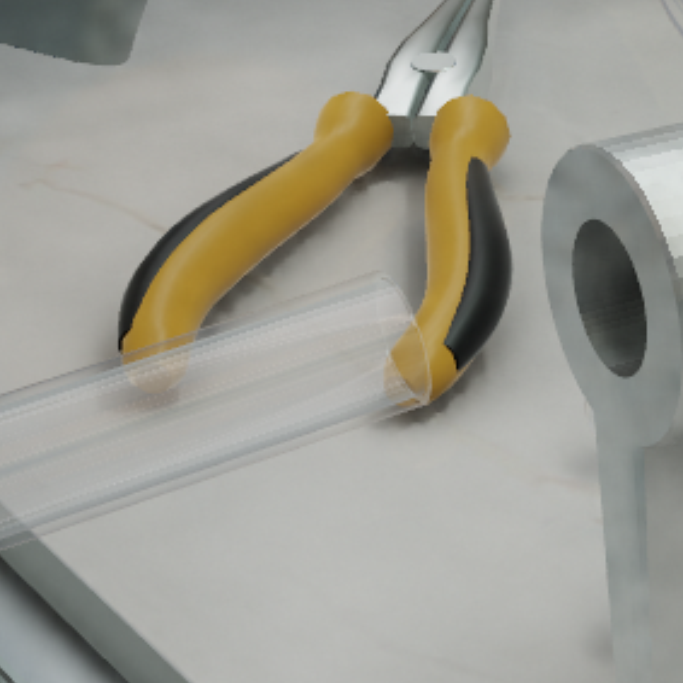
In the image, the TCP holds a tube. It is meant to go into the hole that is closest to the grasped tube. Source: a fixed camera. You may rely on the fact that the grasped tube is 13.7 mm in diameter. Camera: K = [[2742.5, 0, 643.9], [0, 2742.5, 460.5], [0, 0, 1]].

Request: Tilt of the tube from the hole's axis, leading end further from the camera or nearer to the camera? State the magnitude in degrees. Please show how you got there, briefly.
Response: If it were straight, the tube would be seen about 71° from end-on
It's seen about 75° from end-on
Its rear end leans 75 - 71 = 4° further from the camera, so its leading end points nearer to the camera
So: 4° nearer

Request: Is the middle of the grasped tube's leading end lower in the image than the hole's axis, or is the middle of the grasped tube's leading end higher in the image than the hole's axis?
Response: higher

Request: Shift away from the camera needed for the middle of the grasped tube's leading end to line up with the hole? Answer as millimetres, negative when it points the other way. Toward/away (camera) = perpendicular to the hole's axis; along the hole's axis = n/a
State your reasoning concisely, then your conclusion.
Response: Leading end at (402, 337), hole at (608, 298)
Gap along the axis ≈ 19.8 mm
Pushed straight in, it lands at (585, 292)
Its miss has a component of 21.2 px further from the camera
Scale that way ≈ 4.07 px/mm
Offset = 21.2 / 4.07 = 5.2 mm
So: -5.2

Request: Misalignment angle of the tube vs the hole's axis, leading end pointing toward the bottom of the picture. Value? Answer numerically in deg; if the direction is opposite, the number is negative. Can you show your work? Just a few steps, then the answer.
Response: Leading end at (402, 337)
30 mm back along its center line: (106, 437)
If it were straight, that would be at (103, 410)
The difference has a component of 26.7 px toward the bottom of the picture
At about 10.84 px/mm, that's 26.7 / 10.84 = 2.5 mm
Its rear end leans asin(2.5 / 30) = 5° that way, so its leading end points toward the top of the picture
So: -5
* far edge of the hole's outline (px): (577, 306)
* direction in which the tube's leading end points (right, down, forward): [0.89, -0.32, 0.33]
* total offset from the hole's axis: 5.3 mm
